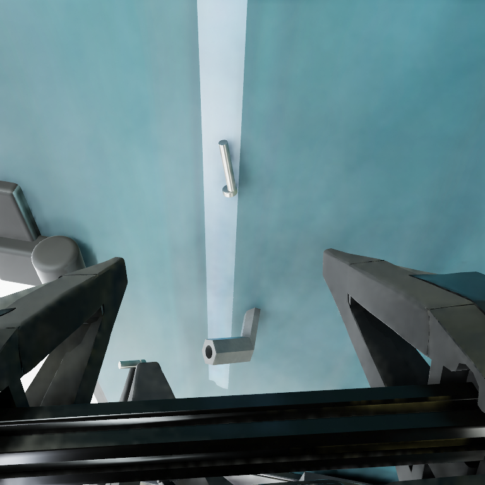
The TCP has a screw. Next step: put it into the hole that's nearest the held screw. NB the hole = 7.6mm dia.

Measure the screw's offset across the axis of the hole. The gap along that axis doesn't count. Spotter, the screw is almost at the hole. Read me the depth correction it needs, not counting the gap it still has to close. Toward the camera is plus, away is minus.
+8.9 mm

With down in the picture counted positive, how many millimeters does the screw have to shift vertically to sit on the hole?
-4.3 mm

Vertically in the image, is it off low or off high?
Low
